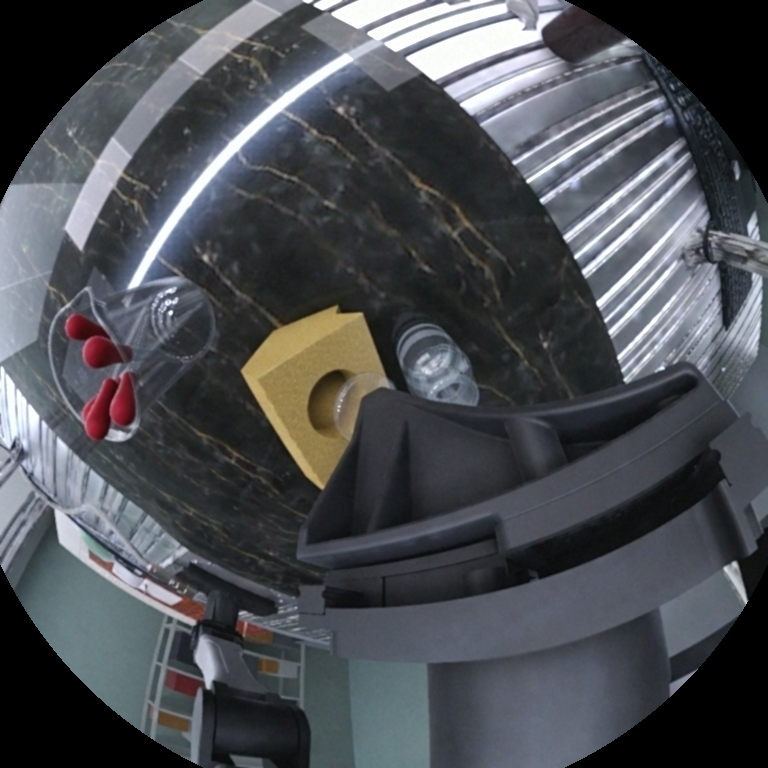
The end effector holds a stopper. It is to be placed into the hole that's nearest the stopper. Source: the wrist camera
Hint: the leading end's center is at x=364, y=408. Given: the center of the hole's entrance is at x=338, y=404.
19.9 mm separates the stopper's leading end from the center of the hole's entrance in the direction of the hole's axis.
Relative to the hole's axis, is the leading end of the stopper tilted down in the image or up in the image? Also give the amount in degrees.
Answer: 0 degrees
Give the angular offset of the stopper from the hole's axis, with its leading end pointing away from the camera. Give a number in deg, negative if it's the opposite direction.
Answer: +6
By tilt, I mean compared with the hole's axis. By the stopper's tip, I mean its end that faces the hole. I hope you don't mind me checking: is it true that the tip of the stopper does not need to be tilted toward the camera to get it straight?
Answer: No
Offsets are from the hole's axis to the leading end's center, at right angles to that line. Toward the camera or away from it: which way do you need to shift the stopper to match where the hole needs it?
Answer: Toward
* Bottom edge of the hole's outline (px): x=326, y=437
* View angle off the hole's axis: 36 degrees
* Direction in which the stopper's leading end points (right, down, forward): [-0.59, -0.11, 0.80]
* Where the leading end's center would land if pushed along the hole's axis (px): x=343, y=400
